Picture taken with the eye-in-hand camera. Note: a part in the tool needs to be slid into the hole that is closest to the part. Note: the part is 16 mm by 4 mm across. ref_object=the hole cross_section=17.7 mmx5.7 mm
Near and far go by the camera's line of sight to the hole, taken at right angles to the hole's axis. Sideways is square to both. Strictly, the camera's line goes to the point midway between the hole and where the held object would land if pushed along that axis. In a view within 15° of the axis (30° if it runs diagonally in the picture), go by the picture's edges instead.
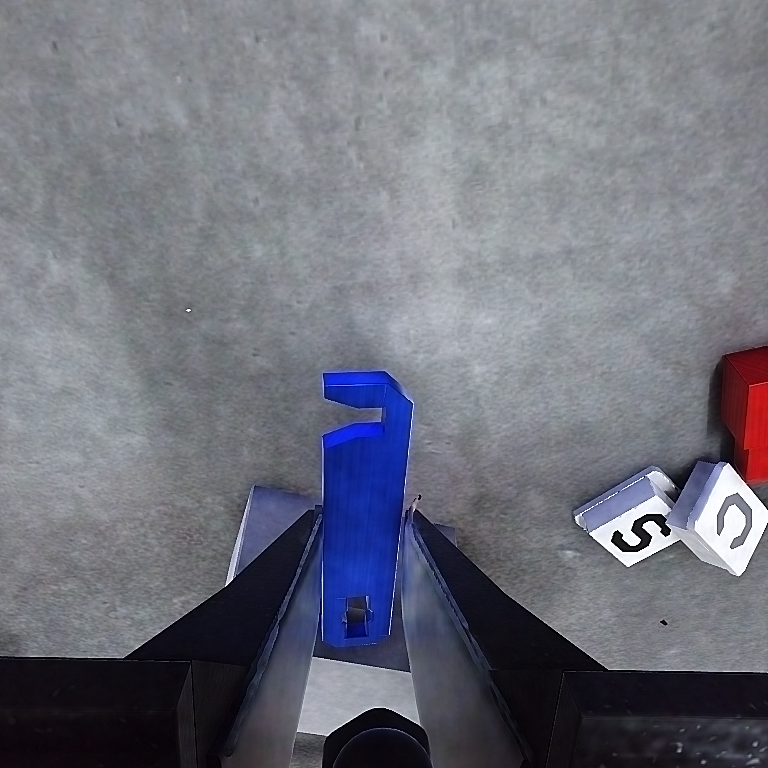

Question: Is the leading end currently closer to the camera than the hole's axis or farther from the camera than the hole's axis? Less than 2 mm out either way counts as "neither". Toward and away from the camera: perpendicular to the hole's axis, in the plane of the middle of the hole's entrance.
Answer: closer
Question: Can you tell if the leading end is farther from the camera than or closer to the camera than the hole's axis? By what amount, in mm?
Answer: 9.7 mm closer
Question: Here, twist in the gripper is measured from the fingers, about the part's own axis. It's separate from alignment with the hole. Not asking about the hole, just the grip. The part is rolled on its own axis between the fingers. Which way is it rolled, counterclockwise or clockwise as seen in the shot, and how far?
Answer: Counterclockwise, 7°
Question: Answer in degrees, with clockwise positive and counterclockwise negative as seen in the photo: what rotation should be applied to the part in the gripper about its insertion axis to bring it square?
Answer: +7°
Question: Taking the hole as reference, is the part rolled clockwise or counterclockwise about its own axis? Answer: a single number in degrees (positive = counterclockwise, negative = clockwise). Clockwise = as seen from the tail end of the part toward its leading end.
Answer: 7
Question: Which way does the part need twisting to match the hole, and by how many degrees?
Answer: Clockwise, 7°
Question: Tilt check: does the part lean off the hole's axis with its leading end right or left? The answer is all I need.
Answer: right
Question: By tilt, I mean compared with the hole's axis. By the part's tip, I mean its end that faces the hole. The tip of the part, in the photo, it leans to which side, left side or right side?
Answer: right
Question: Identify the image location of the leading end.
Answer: (355, 638)
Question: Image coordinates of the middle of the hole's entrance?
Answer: (350, 616)
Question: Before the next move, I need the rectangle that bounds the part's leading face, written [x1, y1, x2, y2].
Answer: [327, 629, 382, 648]
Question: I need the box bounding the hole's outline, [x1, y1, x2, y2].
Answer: [316, 601, 383, 632]
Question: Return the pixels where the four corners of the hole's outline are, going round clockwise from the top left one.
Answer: (318, 601), (383, 613), (383, 632), (316, 620)
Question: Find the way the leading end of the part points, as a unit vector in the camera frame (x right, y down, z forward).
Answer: [-0.06, 0.82, 0.58]
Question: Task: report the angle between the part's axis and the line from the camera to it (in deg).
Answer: 33
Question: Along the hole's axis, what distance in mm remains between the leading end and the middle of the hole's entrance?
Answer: 6.3 mm
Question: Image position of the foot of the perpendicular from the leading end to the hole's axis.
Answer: (357, 602)
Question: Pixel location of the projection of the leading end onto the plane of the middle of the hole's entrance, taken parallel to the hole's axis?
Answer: (347, 652)
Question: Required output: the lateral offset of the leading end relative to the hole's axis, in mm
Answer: 10.3
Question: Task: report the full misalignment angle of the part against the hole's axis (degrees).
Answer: 15
